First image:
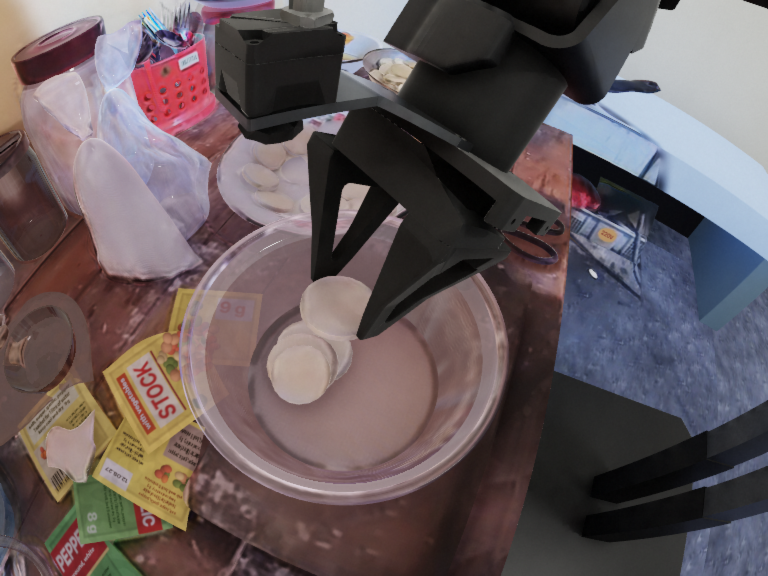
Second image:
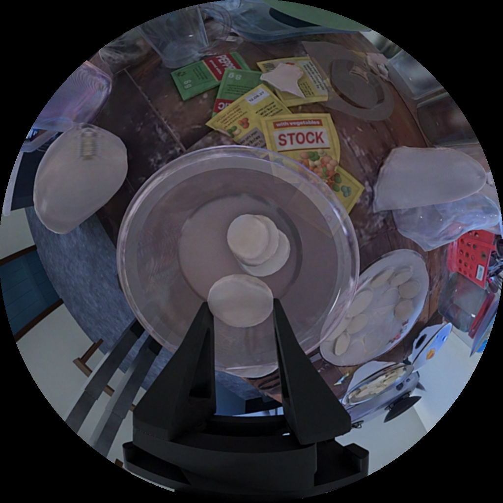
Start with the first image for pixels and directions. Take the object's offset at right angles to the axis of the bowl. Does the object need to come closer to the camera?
Yes.

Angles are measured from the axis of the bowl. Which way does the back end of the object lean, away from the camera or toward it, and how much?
Away from the camera, 6 degrees.

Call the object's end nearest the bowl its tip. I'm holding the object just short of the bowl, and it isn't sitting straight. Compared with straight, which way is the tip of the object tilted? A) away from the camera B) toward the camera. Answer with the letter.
B

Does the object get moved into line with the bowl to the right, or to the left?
right

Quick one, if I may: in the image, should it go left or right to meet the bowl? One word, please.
right

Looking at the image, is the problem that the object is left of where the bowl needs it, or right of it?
It's left of it.

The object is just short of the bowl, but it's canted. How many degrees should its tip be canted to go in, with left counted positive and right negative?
-8°

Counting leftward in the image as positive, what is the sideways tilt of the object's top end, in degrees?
-8°

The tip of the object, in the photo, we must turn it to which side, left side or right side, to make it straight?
right
